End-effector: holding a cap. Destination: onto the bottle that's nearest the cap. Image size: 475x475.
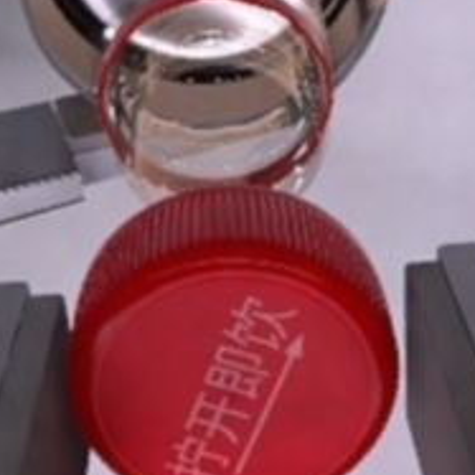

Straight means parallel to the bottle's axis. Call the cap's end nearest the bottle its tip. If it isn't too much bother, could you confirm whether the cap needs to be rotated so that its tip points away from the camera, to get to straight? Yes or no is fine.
No
